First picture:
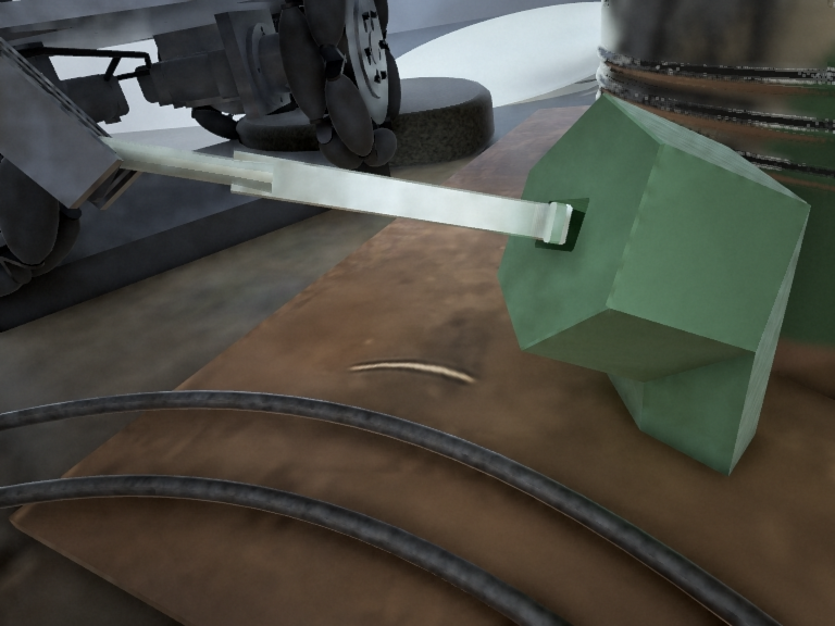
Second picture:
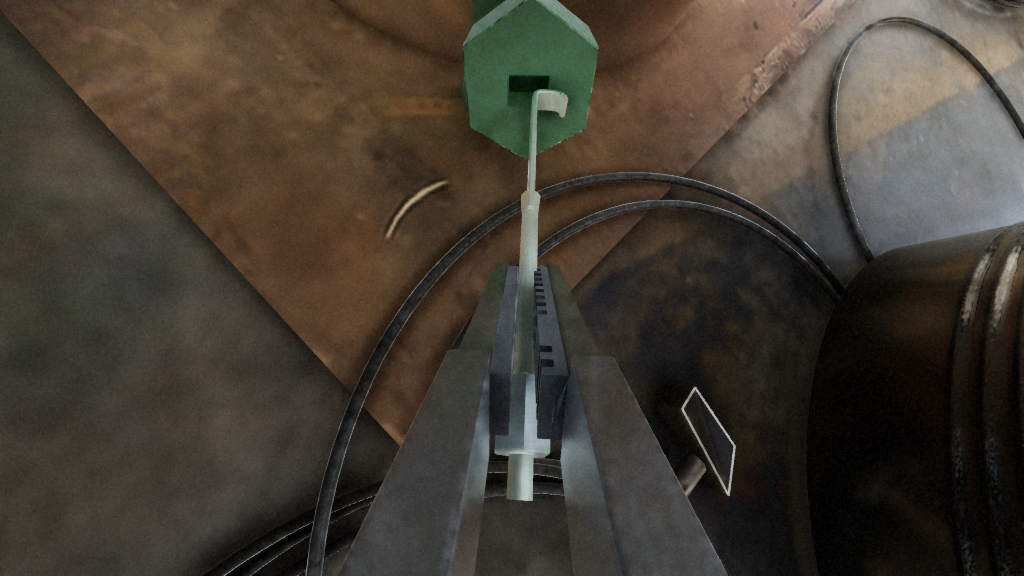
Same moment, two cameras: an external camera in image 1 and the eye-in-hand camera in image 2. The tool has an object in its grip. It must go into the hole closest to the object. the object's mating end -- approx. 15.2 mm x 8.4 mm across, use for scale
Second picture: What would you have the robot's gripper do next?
Swing the object's back end 9° toward the viewer, pivoting on its leading end. Turn it 3° anticlockwise, as seen from its back end. Shift the object 8.8 mm to the left and 2.2 mm toward the viewer. Then slide it straight in.

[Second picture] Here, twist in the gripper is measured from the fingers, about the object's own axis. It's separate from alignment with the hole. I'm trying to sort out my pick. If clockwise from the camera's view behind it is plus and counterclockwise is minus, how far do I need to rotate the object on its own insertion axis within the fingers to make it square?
-3°
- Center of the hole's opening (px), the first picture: (560, 224)
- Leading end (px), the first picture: (561, 224)
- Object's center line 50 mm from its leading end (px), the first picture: (338, 188)
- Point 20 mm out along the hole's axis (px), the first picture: (487, 199)
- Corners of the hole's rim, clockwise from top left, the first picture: (548, 200), (590, 197), (572, 252), (533, 247)
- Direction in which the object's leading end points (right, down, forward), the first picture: [0.96, 0.10, 0.24]
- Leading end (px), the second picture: (548, 99)
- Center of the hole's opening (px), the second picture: (528, 91)
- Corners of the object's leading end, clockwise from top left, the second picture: (536, 87), (564, 90), (560, 109), (534, 107)
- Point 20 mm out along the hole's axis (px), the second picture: (528, 109)
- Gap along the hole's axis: 4.6 mm
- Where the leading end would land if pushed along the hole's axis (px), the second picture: (548, 95)
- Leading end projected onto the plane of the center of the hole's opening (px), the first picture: (578, 230)
